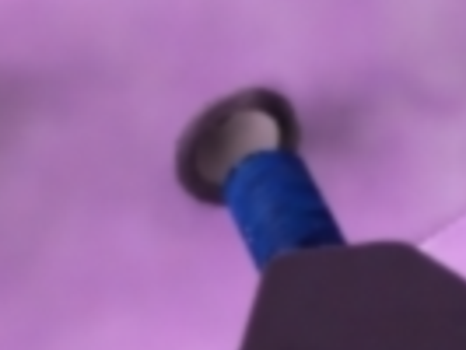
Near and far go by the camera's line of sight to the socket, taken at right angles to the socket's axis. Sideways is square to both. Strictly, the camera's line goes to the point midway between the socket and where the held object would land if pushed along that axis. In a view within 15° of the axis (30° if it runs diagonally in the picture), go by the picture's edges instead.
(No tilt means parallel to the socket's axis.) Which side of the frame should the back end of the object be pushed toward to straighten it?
Right

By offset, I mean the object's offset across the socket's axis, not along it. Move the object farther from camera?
Yes

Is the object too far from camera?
No

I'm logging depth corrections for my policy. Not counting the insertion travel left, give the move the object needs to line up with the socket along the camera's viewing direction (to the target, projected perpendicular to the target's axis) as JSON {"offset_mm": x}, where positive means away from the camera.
{"offset_mm": 2.2}
